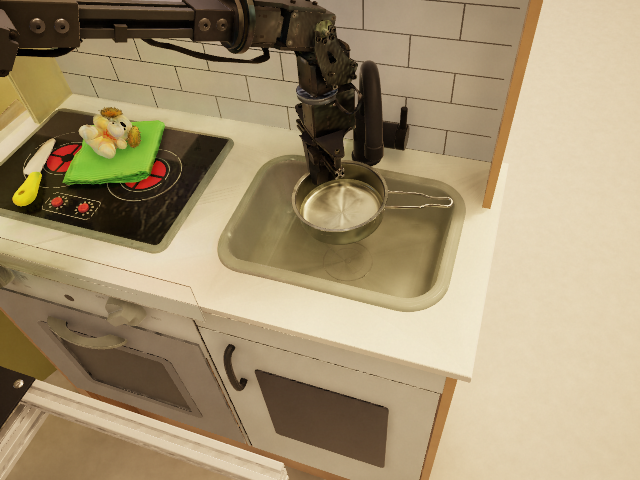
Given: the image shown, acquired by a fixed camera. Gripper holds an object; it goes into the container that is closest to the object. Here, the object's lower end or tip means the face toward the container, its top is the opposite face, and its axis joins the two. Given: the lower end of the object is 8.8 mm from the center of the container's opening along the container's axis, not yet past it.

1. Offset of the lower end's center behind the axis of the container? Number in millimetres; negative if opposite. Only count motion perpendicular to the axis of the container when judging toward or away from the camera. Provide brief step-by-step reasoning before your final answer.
Lower end at [342, 213], container at [342, 220]
Gap along the axis ≈ 8.8 mm
Pushed straight in, it lands at [342, 218]
Its miss has a component of 1.4 px away from the viewer
Scale that way ≈ 0.68 px/mm
Offset = 1.4 / 0.68 = 2.1 mm
Answer: +2.1

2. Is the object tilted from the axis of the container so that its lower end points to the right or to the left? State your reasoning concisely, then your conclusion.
Lower end at [342, 213]
20 mm back along its center line: [340, 200]
If it were straight, that would be at [341, 199]
The difference has a component of 1.2 px to the left
At about 0.96 px/mm, that's 1.2 / 0.96 = 1.2 mm
Its top leans asin(1.2 / 20) = 3° that way, so its lower end points to the right
Answer: right
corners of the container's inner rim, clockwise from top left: [274, 154], [461, 187], [432, 305], [216, 254]
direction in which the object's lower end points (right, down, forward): [0.13, 0.62, 0.78]
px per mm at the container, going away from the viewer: 0.7
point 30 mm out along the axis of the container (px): [341, 200]
